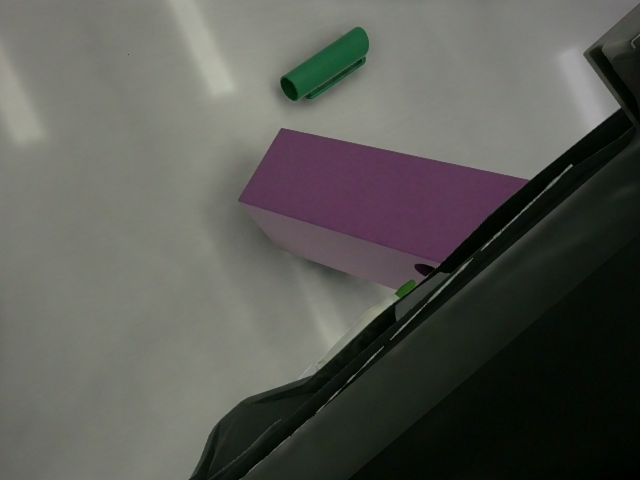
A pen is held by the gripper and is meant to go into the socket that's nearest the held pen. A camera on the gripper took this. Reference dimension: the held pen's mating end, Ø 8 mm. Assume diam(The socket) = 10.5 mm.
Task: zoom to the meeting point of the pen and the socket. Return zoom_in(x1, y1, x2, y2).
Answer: zoom_in(350, 230, 460, 340)
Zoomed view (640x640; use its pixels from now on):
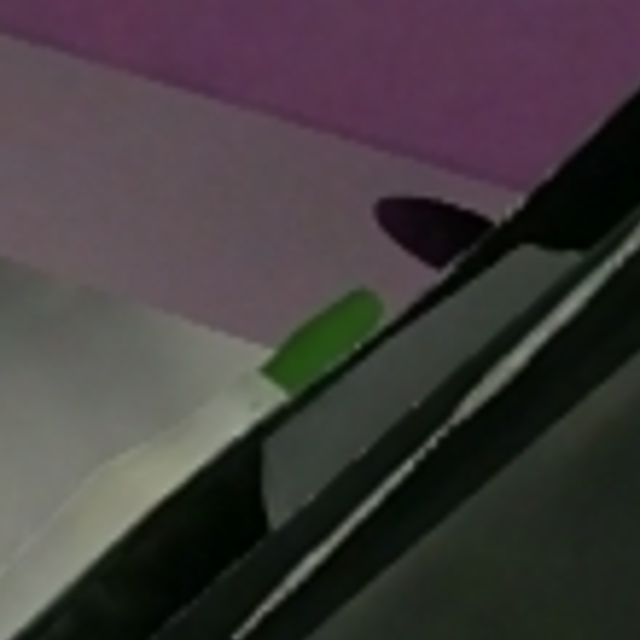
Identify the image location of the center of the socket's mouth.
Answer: [472, 250]
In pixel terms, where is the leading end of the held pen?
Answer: [375, 293]
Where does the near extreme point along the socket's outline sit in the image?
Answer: [488, 217]
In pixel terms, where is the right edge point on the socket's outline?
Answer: [572, 295]
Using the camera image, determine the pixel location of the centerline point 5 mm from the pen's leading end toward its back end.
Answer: [307, 368]
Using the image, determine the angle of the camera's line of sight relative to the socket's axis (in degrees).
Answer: 71
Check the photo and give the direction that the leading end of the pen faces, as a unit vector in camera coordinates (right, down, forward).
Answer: [0.69, -0.69, 0.24]
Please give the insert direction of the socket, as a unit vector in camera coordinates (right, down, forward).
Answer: [0.45, -0.84, 0.30]
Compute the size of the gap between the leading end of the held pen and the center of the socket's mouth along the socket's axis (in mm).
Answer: 5.8
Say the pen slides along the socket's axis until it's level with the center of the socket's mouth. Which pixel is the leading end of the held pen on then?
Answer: [423, 190]
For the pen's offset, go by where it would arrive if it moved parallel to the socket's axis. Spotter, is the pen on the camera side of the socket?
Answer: Yes
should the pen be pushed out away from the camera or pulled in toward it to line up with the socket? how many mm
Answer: pushed out away from the camera, 5.1 mm
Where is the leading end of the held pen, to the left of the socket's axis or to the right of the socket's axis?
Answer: left
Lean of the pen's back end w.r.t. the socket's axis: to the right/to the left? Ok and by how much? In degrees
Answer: 17° left
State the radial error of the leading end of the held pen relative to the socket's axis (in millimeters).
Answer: 6.0
